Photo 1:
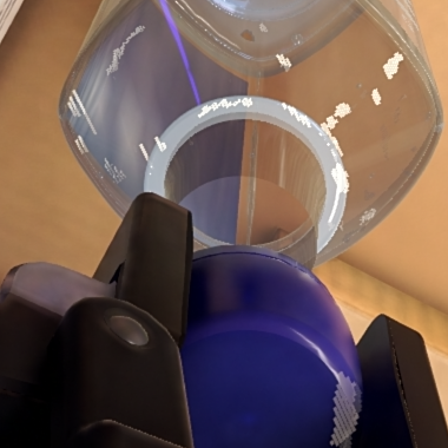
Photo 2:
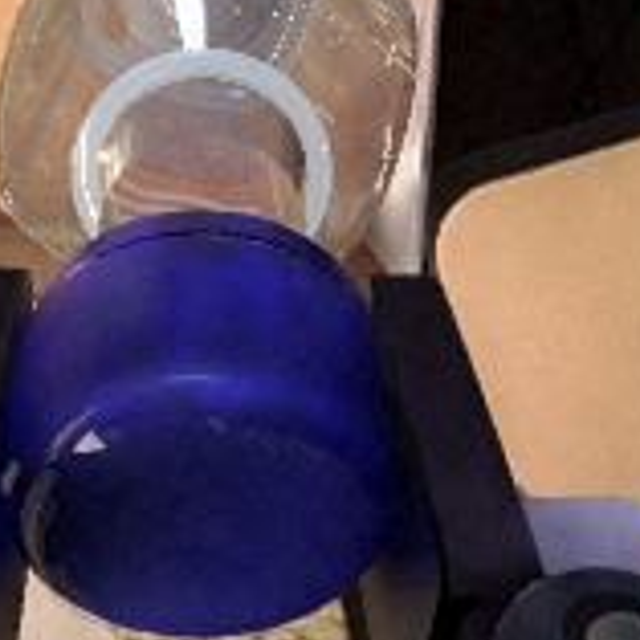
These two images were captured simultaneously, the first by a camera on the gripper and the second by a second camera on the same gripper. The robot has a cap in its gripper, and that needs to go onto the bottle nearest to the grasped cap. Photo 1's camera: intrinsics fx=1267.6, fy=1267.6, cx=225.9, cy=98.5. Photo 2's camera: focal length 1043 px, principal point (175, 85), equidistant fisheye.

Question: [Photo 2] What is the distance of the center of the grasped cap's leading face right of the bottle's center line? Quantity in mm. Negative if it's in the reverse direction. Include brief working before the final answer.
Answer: Leading end at (201, 348), bottle at (203, 233)
Gap along the axis ≈ 26.6 mm
Pushed straight on, it lands at (200, 230)
Its miss has a component of 2.3 px left
Scale that way ≈ 9.1 px/mm
Offset = 2.3 / 9.1 = 0.3 mm
So: -0.3
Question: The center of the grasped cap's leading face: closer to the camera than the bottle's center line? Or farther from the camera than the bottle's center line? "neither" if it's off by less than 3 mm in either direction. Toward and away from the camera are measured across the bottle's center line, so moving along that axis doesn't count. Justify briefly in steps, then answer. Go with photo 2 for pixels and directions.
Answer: Photo 2: leading end at (201, 348), bottle at (203, 233)
Photo 1: leading end at (233, 347), bottle at (240, 245)
Let g be the gap along the axis, d the offset away from photo 2's camera, and s the offset to the right in photo 2
s ≈ -0.3 mm
In photo 2 it looks 10.0 mm out along the axis: 0.39 g + 0.92 d = 10.0
In photo 1 it looks 13.3 mm out along the axis: 0.48 g - 0.8 d - 0.35 s = 13.3
Solving: g = 26.7 mm, d = -0.5 mm
So: neither
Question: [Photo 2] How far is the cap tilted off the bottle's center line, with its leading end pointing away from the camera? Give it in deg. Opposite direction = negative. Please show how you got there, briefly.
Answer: If it were straight, the cap would be seen about 29° from end-on
It's seen about 39° from end-on
Its rear end leans 39 - 29 = 10° farther from the camera, so its leading end points closer to the camera
So: -10
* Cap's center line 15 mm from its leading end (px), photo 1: (240, 401)
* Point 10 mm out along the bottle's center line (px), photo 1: (238, 279)
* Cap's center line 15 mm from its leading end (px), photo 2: (199, 471)
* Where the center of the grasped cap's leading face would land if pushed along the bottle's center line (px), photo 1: (240, 248)
